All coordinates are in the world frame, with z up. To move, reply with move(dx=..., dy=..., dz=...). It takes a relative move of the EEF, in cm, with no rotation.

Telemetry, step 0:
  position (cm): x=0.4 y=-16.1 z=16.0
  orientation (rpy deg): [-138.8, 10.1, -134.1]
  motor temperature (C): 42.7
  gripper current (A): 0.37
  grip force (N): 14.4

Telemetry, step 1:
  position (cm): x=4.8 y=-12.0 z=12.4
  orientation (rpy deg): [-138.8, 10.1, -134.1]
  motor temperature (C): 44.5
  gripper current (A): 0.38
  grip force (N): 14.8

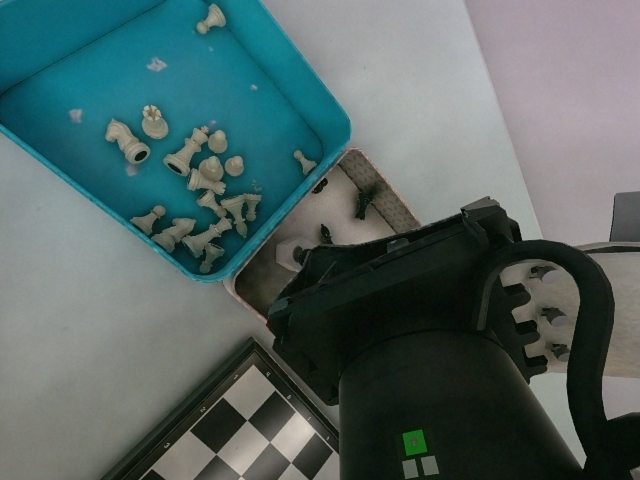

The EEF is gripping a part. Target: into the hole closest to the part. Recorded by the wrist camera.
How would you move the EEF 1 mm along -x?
move(dx=-0.1, dy=0.0, dz=0.0)
